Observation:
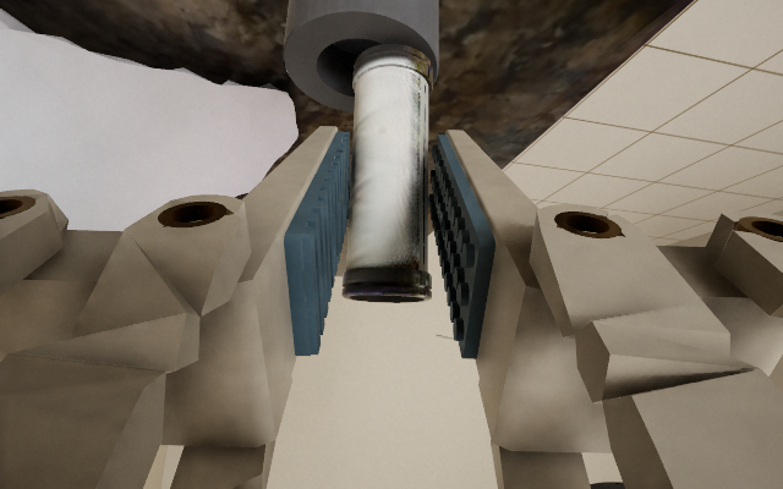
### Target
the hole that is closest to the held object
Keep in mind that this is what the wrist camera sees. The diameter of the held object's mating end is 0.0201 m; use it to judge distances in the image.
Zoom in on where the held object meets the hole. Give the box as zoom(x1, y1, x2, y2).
zoom(100, 0, 570, 470)
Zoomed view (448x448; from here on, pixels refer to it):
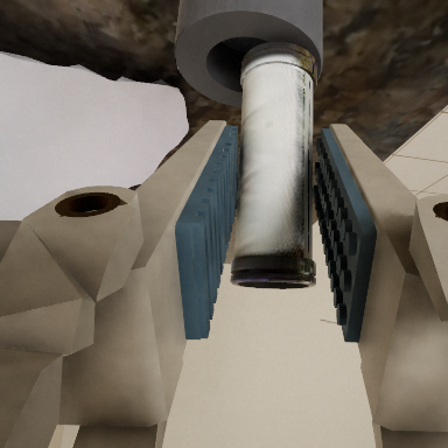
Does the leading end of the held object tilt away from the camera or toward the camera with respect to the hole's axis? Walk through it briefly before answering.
If it were straight, the held object would be seen about 52° from end-on
It's seen about 54° from end-on
Its rear end leans 54 - 52 = 2° away from the camera, so its leading end points toward the camera
Final answer: toward
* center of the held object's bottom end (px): (279, 66)
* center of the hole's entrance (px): (249, 68)
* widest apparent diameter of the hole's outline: 86 px
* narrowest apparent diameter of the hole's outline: 56 px
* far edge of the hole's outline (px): (249, 93)
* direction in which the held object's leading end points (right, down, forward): [0.02, -0.97, 0.23]
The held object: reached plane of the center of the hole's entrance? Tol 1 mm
yes
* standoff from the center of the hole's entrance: 0.3 mm
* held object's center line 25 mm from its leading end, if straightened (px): (276, 151)
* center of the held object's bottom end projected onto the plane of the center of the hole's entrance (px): (279, 65)
